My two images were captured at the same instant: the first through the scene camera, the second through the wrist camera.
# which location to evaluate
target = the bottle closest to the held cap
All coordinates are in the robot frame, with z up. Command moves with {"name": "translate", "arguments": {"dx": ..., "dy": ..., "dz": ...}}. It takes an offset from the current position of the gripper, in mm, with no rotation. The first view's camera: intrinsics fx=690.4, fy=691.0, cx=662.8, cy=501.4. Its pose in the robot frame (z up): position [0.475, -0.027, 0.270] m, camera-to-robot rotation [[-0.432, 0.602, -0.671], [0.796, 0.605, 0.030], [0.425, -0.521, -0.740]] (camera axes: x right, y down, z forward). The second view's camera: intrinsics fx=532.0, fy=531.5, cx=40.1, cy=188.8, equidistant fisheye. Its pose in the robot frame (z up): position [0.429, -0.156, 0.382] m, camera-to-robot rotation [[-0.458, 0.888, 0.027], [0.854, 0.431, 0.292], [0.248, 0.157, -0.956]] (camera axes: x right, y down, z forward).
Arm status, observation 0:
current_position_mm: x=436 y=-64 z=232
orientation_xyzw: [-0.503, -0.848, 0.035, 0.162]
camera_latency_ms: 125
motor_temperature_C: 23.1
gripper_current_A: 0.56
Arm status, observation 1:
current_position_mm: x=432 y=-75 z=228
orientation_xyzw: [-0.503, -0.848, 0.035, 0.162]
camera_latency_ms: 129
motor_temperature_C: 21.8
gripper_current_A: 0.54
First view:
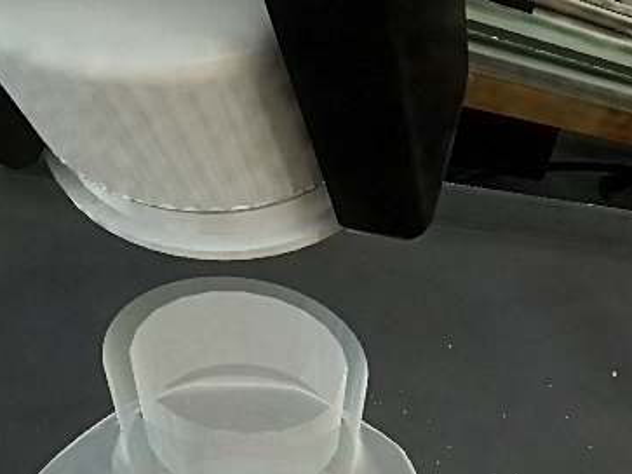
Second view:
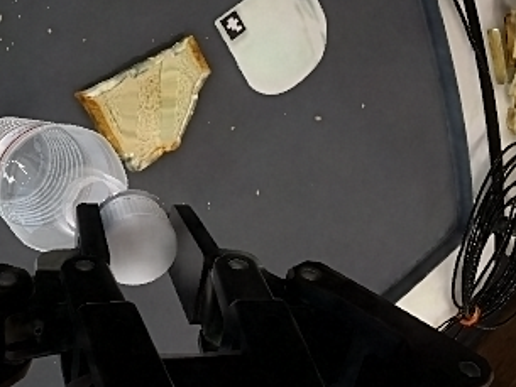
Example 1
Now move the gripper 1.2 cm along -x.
{"name": "translate", "arguments": {"dx": -12, "dy": 0, "dz": 0}}

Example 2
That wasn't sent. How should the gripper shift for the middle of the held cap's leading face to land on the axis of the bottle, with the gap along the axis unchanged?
{"name": "translate", "arguments": {"dx": 0, "dy": 0, "dz": 0}}
